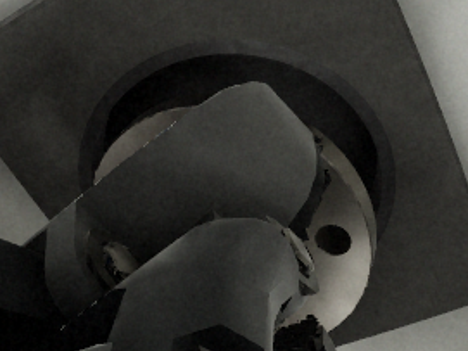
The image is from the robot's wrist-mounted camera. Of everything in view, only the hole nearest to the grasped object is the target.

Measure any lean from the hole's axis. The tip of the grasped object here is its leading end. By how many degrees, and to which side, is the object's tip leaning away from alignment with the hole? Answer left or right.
12 degrees, right
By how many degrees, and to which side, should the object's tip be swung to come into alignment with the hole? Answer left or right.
12 degrees, left
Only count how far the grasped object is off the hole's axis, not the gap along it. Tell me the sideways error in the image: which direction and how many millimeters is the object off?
Right, 0.7 mm
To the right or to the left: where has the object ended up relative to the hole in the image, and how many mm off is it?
To the right, 0.7 mm
